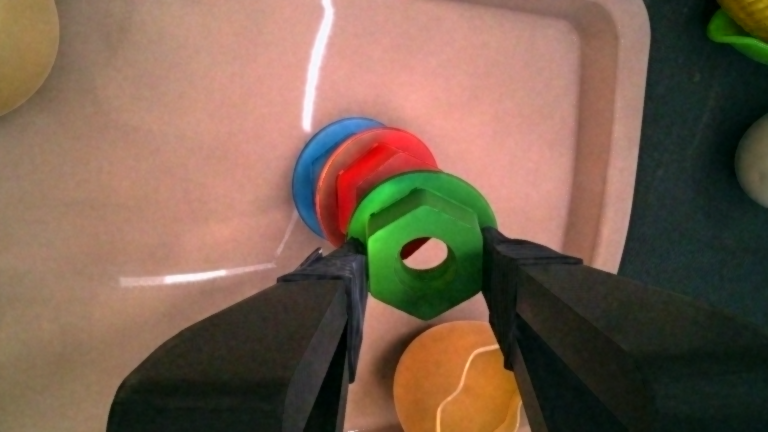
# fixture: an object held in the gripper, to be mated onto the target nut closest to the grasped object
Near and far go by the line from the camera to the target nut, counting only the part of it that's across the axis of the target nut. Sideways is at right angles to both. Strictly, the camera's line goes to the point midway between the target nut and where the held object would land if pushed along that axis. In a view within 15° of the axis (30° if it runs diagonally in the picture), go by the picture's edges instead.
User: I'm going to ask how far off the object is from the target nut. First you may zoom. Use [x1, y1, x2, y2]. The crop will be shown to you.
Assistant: [270, 90, 530, 350]
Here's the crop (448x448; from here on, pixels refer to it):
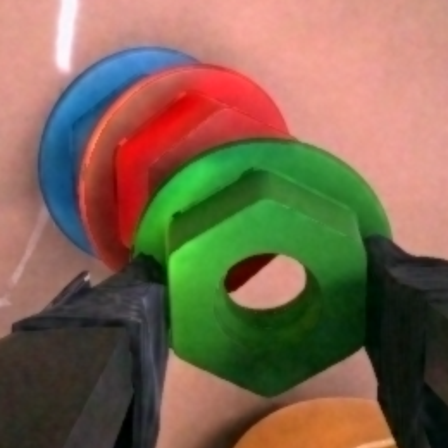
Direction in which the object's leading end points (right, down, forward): [-0.01, -0.37, 0.93]
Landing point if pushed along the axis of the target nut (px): (231, 240)
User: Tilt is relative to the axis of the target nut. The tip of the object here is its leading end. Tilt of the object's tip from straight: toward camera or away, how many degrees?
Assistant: Away, 20°
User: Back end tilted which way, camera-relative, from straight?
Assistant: Toward the camera.
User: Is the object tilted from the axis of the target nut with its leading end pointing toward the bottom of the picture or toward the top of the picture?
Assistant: Up
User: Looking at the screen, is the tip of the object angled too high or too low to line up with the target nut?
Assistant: Too high
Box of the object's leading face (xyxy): [131, 135, 392, 373]
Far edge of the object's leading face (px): (359, 331)
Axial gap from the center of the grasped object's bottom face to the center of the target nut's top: 8 mm
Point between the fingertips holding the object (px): (261, 276)
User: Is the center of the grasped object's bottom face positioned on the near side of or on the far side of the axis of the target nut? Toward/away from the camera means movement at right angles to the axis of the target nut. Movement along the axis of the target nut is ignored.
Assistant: Far side
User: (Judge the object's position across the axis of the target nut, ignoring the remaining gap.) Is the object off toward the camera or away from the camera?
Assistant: away from the camera
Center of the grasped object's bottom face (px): (261, 259)
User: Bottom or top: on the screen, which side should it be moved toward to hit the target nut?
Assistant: top
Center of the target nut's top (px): (229, 203)
